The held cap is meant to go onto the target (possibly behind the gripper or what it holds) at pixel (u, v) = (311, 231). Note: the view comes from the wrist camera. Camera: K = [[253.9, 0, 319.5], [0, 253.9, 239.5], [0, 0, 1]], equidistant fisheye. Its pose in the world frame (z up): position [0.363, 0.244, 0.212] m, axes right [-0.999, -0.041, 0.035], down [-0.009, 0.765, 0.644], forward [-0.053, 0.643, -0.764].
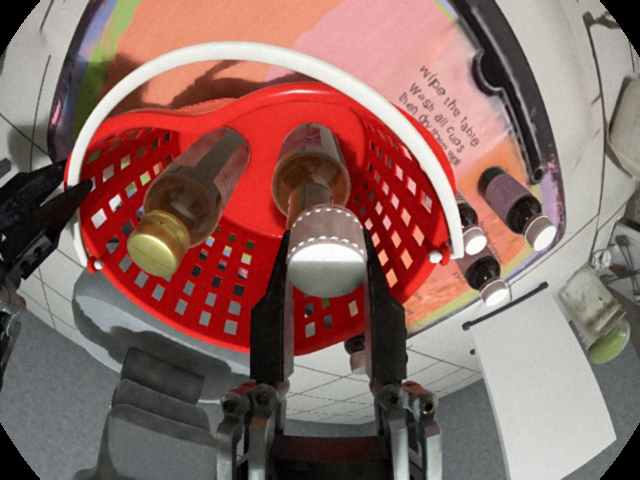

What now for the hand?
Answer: Tilt the held cap's rear end 3 deg to the right, pivoting on its leading end. Move the held cap 7 mm to the left and 3 mm further from the camera. Then guide it straight on.
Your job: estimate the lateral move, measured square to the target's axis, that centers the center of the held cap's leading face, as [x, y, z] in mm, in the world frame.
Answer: [7.1, 3.9, 0.0]
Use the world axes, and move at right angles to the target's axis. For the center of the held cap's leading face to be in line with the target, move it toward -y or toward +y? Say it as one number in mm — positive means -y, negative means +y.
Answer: -4
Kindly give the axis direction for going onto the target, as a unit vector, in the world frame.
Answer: [0.00, 0.00, -1.00]
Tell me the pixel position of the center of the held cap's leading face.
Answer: (327, 232)
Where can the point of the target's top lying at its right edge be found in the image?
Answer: (336, 229)
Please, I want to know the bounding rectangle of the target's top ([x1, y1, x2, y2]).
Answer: [286, 209, 336, 249]
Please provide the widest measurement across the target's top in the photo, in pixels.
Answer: 50
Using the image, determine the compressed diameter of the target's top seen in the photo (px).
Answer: 40
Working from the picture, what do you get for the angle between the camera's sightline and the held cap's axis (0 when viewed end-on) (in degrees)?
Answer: 38
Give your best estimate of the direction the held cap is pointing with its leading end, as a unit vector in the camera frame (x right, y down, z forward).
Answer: [0.03, -0.64, 0.77]
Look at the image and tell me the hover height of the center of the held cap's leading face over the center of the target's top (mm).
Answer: 6
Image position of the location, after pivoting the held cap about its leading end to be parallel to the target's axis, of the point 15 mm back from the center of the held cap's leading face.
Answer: (329, 255)
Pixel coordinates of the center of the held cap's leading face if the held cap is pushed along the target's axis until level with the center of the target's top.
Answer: (326, 224)
